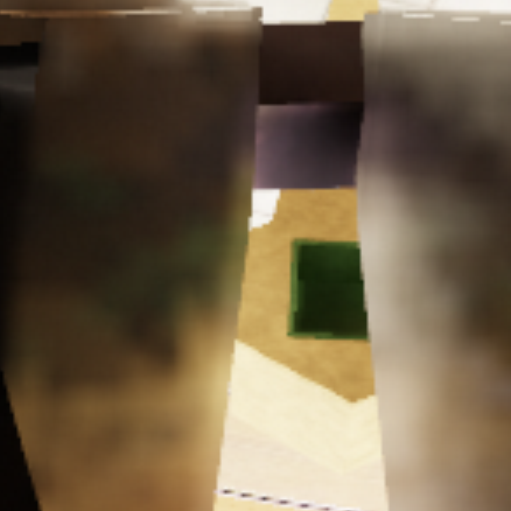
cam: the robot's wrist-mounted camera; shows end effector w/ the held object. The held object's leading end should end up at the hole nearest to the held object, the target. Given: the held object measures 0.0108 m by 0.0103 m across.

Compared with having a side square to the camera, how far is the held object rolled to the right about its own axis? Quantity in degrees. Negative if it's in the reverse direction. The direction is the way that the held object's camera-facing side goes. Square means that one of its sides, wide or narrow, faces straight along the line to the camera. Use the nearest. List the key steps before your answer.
Across its leading end, its midline runs from (243, 149) to (360, 146)
Square to the camera, that would run from (243, 143) to (361, 152)
So it's rolled about 9° to the right
Final answer: 9

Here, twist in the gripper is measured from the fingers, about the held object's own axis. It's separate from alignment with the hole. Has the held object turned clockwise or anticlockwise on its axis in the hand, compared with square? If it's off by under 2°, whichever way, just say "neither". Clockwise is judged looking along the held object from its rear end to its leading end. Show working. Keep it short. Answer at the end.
Across its leading end, its midline runs from (243, 149) to (360, 146)
Square in the fingers, that would run from (243, 145) to (361, 150)
So it's rolled about 6° anticlockwise
Final answer: anticlockwise

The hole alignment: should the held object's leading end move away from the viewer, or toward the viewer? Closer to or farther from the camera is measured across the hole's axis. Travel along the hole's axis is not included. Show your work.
Leading end at (302, 148), hole at (354, 289)
Gap along the axis ≈ 17.0 mm
Pushed straight in, it lands at (294, 255)
Its miss has a component of 27.6 px away from the viewer
Scale that way ≈ 7.88 px/mm
Offset = 27.6 / 7.88 = 3.5 mm
Final answer: toward

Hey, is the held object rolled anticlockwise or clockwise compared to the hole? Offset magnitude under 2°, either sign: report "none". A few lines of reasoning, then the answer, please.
Across its leading end, its midline runs from (243, 149) to (360, 146)
Matched to the hole, that would run from (243, 144) to (361, 151)
So it's rolled about 7° anticlockwise
Final answer: anticlockwise

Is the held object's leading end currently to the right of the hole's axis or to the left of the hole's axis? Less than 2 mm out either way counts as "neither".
left

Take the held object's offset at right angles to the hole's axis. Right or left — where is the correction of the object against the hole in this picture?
Right
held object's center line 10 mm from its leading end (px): (308, 70)
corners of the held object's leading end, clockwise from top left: (240, 109), (353, 106), (367, 188), (246, 192)
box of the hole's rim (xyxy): [294, 243, 413, 337]
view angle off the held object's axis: 43°
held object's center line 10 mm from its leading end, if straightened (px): (307, 72)
